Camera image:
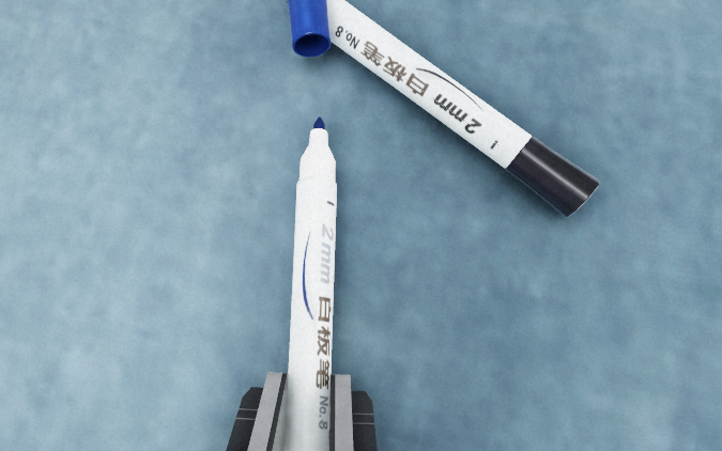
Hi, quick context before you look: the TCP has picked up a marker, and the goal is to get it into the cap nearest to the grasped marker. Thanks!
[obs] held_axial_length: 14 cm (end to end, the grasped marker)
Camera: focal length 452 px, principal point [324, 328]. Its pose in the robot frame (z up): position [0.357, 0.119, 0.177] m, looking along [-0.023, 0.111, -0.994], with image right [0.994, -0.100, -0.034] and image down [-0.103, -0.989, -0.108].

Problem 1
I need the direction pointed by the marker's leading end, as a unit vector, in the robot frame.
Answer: [0.13, 0.99, -0.02]
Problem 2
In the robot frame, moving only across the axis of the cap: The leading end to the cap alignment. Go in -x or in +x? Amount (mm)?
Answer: -x, 0.1 mm
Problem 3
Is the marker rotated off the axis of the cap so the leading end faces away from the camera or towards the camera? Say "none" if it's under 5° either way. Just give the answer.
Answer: Away
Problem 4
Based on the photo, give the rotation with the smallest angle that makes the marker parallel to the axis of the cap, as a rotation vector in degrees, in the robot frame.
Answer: [8, -1, 8]
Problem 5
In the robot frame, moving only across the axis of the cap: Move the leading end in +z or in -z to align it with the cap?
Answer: -z
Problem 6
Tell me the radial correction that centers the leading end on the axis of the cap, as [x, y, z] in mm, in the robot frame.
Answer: [-0.1, 0.3, -3.1]
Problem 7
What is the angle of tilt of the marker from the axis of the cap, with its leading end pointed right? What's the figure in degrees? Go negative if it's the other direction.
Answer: 8
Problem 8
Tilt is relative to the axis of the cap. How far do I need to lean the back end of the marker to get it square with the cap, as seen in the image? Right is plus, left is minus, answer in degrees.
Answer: 8°
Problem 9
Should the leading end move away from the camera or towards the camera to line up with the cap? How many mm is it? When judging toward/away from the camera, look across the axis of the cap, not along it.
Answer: Away, 3.1 mm
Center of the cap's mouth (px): [311, 45]
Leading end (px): [319, 118]
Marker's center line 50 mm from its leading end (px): [314, 248]
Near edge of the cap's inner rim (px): [310, 34]
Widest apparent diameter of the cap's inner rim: 34 px
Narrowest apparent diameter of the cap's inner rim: 21 px
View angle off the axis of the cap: 58°
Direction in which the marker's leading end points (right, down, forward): [0.03, -0.99, 0.13]
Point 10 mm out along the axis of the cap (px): [314, 72]
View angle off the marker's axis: 58°
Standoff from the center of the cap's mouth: 29.0 mm
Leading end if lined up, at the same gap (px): [319, 122]
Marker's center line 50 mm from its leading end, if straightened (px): [333, 252]
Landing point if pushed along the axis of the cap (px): [311, 40]
